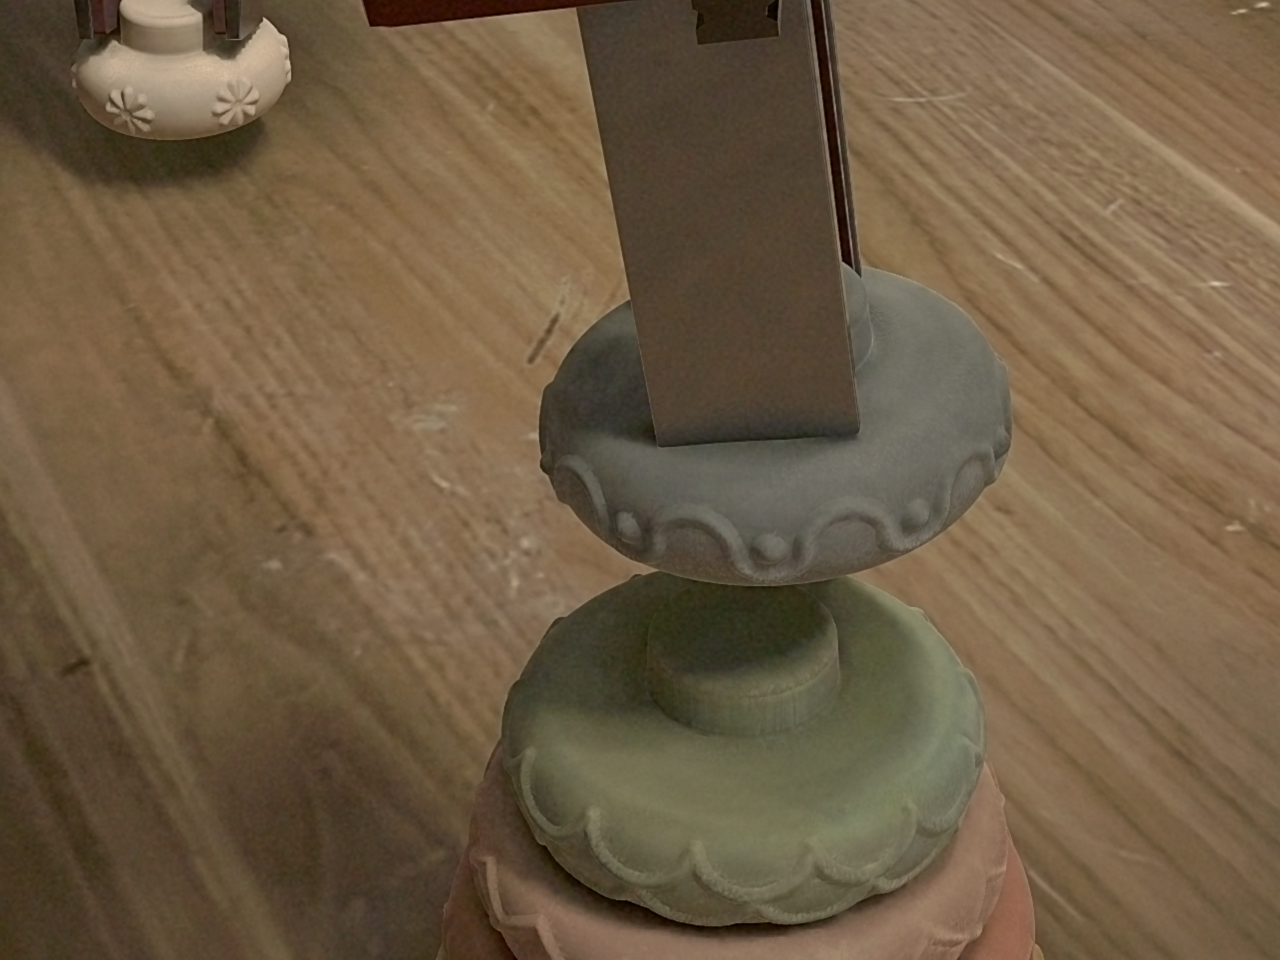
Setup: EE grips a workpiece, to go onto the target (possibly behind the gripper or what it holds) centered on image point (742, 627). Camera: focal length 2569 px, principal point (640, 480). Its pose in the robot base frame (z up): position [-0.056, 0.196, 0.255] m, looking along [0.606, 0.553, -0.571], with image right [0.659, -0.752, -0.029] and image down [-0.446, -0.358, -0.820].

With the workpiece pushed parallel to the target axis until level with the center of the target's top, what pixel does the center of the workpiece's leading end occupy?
(778, 604)
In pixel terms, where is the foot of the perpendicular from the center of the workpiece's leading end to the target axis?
(741, 490)
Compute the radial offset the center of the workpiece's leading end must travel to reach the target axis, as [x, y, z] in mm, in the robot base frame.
[-7.0, 0.7, 0.0]
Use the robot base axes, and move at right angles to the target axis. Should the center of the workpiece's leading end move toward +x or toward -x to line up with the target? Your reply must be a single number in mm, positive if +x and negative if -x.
-7.0
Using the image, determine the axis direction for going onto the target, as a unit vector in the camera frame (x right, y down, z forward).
[0.03, 0.82, 0.57]
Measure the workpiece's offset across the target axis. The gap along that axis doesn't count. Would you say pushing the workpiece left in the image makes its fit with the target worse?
No
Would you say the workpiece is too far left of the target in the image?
No
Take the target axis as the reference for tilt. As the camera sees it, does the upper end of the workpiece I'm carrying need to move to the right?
Yes
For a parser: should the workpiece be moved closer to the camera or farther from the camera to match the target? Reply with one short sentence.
It should be moved closer to the camera.
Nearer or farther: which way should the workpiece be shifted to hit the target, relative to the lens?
Nearer
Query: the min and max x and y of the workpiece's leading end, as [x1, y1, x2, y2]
[572, 357, 989, 595]
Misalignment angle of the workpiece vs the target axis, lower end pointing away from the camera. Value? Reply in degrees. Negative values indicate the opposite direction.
-0.3
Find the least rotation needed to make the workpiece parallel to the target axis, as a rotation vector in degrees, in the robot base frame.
[3, 2, 0]
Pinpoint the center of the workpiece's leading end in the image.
(779, 468)
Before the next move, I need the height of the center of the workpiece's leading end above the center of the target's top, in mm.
22.6
